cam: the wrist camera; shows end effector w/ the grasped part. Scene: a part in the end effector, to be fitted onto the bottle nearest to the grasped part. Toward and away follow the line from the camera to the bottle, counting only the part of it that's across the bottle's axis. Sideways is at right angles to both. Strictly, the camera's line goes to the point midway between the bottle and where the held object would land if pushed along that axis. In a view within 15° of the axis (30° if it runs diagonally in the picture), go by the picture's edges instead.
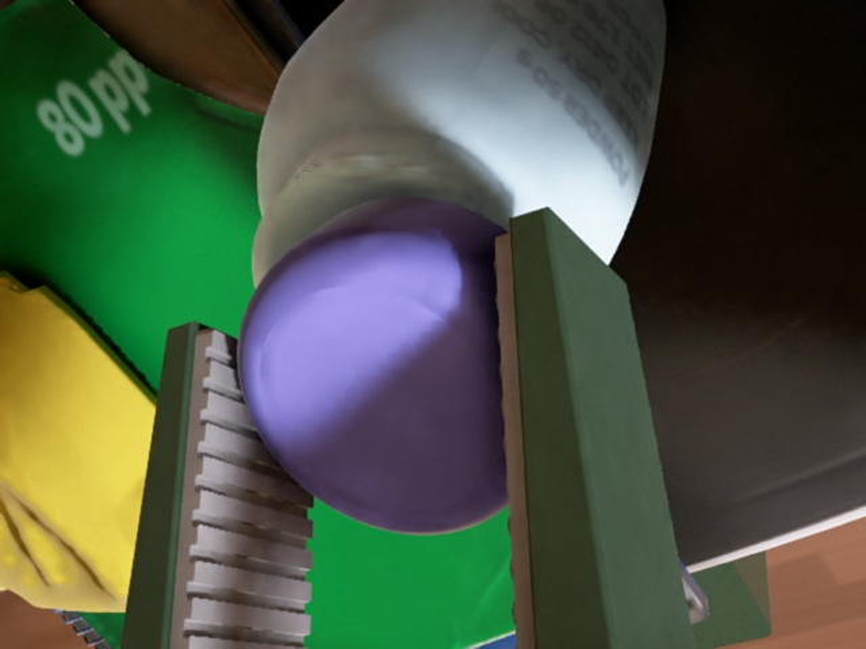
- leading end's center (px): [424, 345]
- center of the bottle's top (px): [376, 289]
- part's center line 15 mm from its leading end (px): [381, 397]
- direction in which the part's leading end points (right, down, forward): [0.34, -0.40, 0.85]
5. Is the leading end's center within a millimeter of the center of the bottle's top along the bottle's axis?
no
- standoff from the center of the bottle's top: 7 mm
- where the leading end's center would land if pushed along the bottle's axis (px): [437, 318]
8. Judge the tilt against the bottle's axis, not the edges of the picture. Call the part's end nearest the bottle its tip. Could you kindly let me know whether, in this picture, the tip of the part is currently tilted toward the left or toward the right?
The tip is tilted toward the right.
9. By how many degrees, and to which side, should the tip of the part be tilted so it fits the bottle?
9° to the left
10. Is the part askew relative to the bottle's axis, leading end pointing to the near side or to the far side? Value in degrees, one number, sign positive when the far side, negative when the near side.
3
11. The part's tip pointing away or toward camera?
away
